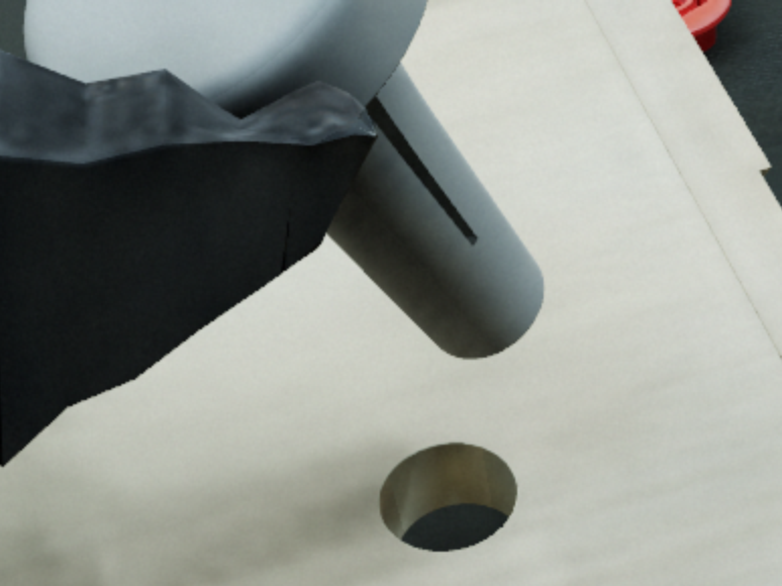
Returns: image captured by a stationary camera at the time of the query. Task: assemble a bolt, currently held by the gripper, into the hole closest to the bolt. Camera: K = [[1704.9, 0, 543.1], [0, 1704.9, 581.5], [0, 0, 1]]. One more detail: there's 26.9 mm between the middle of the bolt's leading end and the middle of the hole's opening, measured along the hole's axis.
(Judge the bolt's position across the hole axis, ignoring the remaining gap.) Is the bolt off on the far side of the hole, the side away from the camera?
Yes

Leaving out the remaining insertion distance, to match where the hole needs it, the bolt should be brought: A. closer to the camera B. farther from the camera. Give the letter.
A

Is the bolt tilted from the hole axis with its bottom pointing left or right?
Right

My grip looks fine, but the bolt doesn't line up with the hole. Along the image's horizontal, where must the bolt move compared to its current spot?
To the left of it.

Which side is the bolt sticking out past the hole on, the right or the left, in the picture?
right

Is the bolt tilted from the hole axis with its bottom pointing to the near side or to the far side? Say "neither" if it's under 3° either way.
Far side

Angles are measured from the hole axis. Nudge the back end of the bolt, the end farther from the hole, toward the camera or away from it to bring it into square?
Away from it

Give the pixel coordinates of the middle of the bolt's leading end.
(486,303)

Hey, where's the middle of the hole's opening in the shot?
(447,495)

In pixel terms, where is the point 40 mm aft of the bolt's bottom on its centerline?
(290,68)

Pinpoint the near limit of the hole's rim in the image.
(457,549)

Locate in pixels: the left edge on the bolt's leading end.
(429,328)

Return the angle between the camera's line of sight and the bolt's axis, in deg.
41°

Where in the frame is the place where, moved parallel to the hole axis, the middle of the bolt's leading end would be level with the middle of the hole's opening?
(513,467)

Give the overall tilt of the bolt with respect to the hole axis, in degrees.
22°
